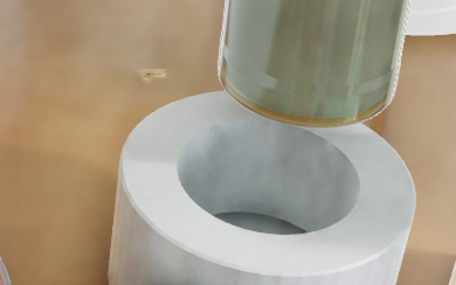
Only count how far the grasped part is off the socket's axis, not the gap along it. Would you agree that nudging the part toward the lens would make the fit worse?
No
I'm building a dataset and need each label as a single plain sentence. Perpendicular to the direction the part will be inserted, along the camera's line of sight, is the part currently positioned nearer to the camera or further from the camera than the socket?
It is positioned further from the camera.
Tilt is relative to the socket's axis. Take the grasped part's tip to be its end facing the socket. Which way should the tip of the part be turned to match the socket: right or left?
Left
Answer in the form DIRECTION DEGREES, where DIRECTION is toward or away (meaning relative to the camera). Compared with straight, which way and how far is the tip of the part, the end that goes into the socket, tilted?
toward 3
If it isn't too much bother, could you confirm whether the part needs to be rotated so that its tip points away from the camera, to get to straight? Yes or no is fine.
Yes
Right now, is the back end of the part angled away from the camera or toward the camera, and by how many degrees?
Away from the camera, 3 degrees
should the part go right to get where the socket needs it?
no
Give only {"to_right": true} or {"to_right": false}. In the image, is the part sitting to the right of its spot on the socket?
{"to_right": true}
